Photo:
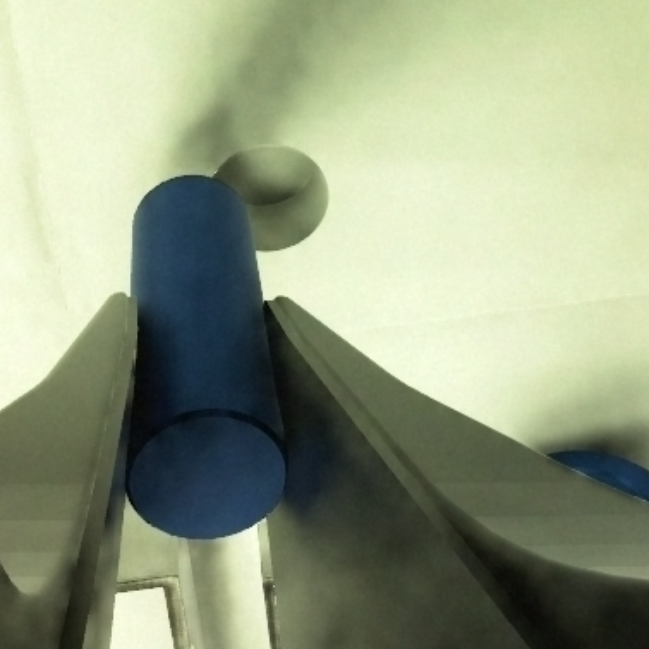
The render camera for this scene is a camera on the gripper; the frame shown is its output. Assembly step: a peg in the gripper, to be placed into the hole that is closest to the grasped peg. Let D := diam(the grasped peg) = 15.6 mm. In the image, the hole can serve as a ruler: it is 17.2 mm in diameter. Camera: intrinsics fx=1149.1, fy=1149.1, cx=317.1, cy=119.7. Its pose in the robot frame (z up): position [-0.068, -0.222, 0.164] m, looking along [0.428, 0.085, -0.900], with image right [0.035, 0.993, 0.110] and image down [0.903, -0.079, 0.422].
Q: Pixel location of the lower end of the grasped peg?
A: x=191, y=225

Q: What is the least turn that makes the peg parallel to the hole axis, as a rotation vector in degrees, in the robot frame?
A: [1, 1, 0]

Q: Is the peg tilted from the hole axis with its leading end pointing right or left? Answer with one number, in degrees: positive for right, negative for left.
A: -1

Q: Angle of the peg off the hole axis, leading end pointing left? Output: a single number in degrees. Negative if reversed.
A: +1

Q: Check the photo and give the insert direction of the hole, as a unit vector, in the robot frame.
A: [0.00, 0.00, -1.00]

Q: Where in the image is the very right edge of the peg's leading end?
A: x=250, y=219

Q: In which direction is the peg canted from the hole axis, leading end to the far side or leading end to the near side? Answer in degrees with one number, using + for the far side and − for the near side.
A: +1

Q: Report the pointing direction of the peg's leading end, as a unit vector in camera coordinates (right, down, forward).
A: [-0.13, -0.40, 0.91]

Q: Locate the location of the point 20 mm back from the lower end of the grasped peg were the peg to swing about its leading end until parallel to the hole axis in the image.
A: x=193, y=311

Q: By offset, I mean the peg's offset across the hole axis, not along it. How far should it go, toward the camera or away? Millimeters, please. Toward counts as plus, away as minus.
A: -2.7 mm

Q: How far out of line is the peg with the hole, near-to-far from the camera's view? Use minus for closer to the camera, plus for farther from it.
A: -2.7 mm

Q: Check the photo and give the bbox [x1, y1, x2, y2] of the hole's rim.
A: [207, 144, 328, 251]

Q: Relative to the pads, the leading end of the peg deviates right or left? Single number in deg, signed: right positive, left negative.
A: 0

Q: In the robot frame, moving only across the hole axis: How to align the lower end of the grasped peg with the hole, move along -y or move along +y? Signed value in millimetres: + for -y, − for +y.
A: -10.8

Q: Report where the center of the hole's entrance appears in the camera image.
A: x=268, y=199

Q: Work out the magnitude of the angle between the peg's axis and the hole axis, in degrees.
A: 2
